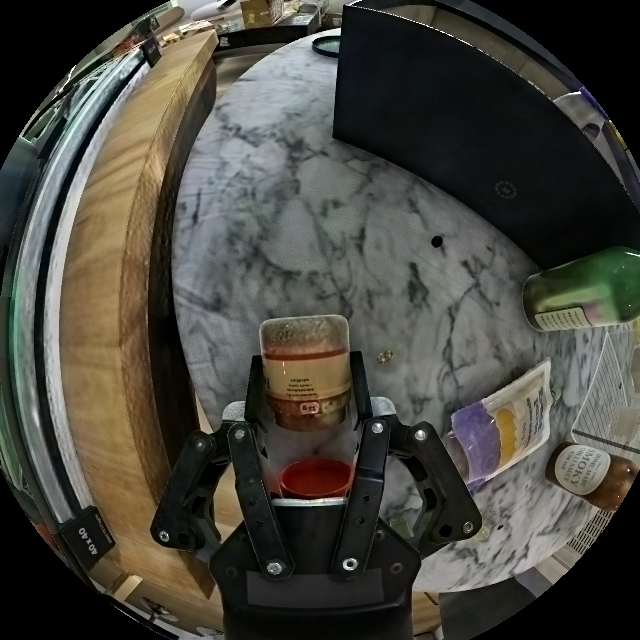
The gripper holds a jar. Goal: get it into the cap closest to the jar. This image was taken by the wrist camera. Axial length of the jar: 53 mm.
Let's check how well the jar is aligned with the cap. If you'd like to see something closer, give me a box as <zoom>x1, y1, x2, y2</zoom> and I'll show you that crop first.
<zoom>160, 260, 440, 540</zoom>
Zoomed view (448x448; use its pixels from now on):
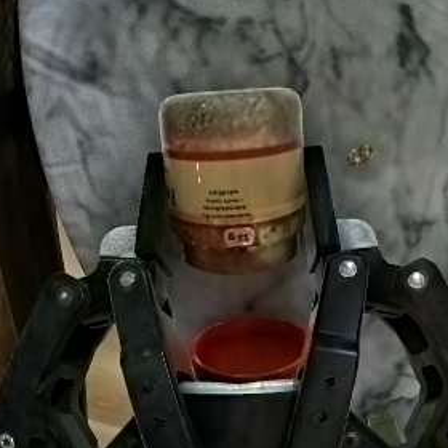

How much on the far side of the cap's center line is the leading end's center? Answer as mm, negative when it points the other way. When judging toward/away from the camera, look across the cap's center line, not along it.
3.4

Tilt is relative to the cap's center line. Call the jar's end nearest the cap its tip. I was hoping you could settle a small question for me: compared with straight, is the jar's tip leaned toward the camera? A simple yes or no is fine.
No
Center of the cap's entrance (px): (251, 343)
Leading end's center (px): (240, 248)
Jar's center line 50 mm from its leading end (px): (230, 100)
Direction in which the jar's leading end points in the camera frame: [0.06, 1.00, 0.03]
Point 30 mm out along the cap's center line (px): (244, 268)
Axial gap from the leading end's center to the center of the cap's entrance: 36.3 mm
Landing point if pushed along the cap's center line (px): (248, 339)
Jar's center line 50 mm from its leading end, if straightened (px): (229, 101)
